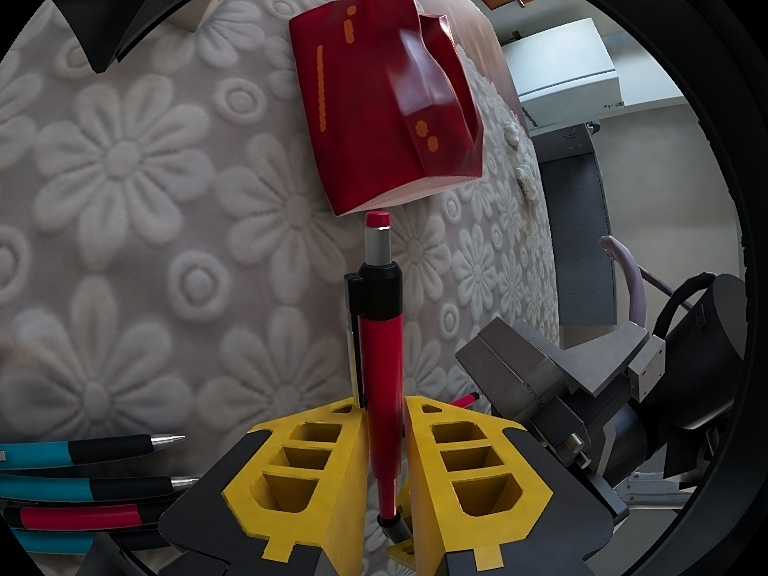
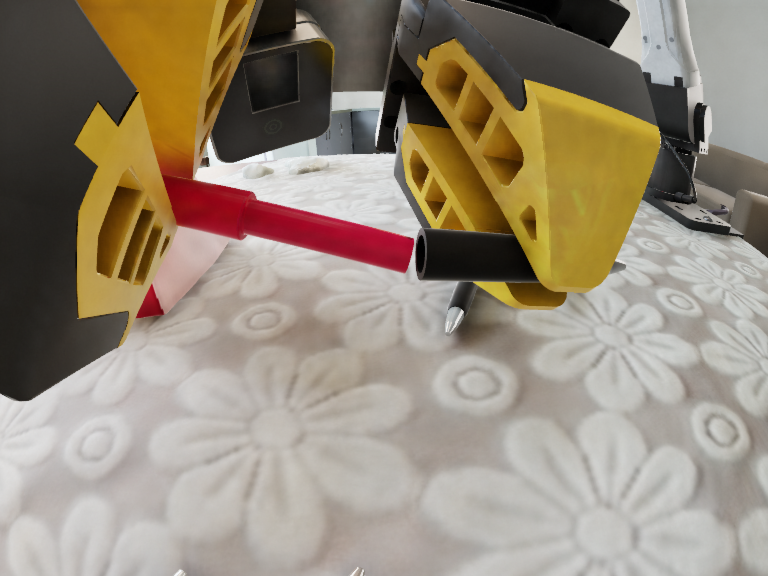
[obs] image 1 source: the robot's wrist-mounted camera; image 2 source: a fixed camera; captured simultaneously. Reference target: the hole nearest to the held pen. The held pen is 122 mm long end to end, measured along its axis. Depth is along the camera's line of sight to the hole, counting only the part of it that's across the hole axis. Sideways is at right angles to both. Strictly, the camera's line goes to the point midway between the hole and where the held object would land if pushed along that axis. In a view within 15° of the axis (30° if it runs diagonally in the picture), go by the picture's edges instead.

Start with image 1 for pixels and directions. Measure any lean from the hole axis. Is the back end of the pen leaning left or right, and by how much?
Right, 12°
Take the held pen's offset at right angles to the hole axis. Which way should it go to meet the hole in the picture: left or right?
Left
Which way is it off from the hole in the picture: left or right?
Right
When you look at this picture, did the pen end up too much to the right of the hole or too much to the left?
right
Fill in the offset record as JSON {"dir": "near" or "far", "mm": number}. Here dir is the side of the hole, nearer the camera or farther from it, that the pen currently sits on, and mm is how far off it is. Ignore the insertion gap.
{"dir": "far", "mm": 2}
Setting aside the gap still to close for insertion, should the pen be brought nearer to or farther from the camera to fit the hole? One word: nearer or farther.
nearer
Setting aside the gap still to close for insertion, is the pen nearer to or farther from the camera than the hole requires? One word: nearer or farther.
farther
